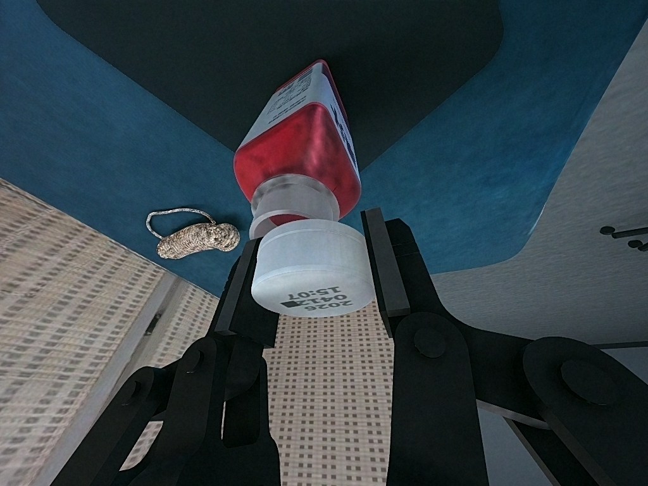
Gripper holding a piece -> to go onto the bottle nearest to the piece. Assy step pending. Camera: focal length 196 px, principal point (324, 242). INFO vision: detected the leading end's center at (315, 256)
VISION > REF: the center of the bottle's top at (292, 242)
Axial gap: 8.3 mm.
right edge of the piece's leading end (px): (367, 259)
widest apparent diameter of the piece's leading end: 111 px
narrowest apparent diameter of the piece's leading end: 62 px
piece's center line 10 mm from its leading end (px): (314, 280)
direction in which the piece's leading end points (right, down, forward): [-0.02, -0.80, 0.60]
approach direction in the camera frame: [0.01, -0.76, 0.65]
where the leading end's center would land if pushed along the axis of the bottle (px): (315, 239)
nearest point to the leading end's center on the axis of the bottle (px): (289, 258)
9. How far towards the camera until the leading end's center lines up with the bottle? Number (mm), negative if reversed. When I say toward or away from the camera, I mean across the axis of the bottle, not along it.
-3.4
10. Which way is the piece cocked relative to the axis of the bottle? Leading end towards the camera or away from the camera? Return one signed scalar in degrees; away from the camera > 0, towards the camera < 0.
-3
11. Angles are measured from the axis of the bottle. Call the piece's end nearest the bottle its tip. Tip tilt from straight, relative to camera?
3° toward the camera.
